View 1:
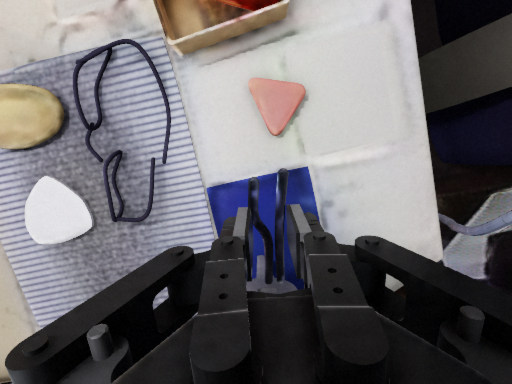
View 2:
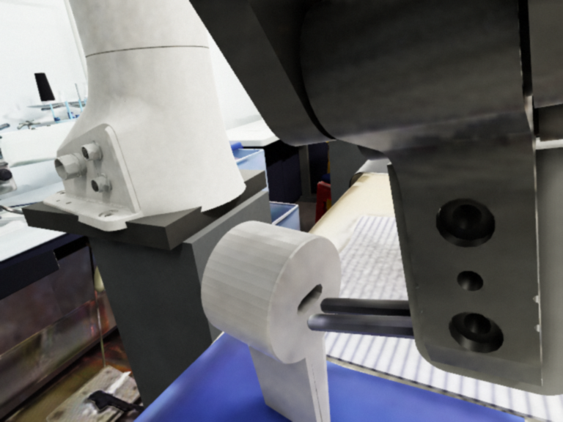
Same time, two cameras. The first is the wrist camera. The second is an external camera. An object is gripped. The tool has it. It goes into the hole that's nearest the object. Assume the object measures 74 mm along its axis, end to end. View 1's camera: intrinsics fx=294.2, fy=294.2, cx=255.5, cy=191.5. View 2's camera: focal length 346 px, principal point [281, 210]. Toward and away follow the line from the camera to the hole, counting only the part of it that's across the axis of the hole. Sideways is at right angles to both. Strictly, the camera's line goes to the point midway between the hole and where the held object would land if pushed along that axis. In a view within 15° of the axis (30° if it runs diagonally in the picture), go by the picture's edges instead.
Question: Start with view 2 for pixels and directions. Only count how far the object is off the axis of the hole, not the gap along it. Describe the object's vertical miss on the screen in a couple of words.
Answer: Too far down

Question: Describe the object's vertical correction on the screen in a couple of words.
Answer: Move it up

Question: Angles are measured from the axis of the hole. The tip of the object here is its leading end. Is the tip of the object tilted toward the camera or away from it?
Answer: away

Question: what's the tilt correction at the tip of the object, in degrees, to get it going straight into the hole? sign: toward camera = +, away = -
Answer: +11.6°

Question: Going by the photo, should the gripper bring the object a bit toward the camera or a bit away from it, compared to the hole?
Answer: A bit away from the camera, 3.2 mm.

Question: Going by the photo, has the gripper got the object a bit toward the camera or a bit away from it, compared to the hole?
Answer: A bit toward the camera, 3.2 mm.

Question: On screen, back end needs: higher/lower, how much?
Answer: Lower, 13.6°

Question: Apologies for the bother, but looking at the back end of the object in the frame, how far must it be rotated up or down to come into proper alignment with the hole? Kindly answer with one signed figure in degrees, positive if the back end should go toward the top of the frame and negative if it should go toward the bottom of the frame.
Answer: -13.6°

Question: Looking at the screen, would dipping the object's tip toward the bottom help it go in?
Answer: No
